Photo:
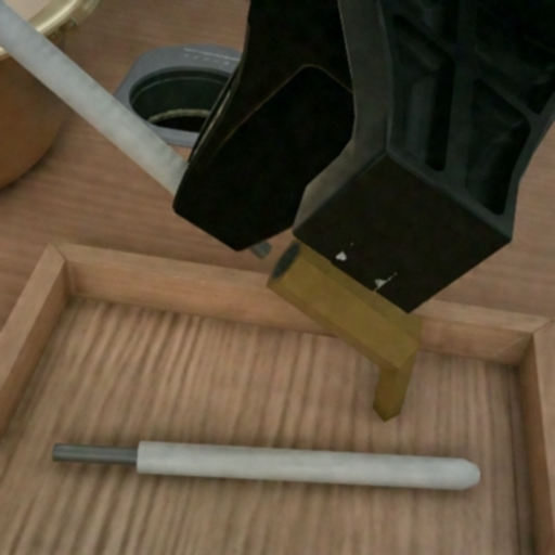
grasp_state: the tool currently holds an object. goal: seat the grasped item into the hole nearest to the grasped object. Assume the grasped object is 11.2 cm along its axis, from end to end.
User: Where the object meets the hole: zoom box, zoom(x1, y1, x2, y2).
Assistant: zoom(230, 210, 340, 320)
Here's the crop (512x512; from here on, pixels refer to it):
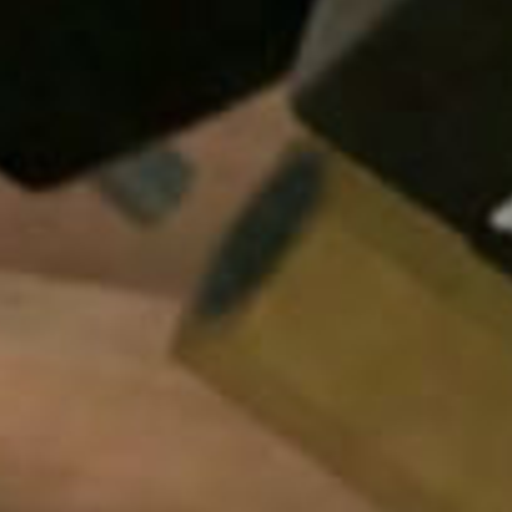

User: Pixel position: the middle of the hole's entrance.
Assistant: (260, 235)

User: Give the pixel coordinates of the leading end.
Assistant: (167, 198)

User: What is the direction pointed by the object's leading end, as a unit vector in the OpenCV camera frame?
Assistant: [0.71, 0.61, 0.34]

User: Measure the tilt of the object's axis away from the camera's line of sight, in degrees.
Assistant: 72

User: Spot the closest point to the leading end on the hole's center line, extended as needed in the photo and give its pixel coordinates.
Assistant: (177, 174)

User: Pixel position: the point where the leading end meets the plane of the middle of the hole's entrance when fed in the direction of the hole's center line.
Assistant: (251, 260)

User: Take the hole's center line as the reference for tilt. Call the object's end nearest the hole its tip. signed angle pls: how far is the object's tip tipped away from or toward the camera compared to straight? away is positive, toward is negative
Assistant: +4°

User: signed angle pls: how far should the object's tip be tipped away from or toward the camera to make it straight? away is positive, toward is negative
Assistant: -4°
